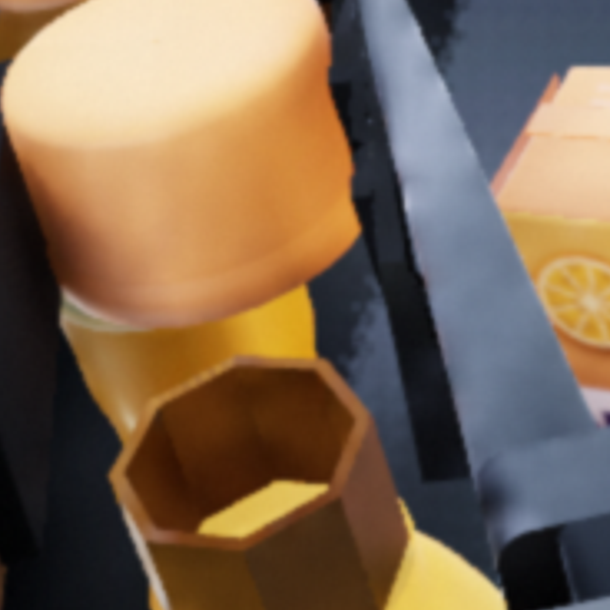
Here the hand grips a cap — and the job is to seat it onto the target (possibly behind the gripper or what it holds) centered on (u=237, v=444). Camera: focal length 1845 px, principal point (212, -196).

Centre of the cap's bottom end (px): (213, 217)
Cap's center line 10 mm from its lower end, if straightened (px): (183, 128)
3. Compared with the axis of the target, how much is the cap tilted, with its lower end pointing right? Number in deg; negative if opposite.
0
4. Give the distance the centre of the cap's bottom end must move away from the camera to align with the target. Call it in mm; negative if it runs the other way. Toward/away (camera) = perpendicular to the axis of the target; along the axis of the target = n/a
-5
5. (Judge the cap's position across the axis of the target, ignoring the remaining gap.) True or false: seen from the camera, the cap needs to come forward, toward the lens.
True
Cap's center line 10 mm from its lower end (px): (184, 127)
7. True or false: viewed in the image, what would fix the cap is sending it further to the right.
False
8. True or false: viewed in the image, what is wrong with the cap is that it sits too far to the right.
True
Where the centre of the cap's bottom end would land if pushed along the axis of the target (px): (272, 393)
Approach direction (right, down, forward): [0.27, 0.89, 0.37]
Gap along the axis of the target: 21 mm
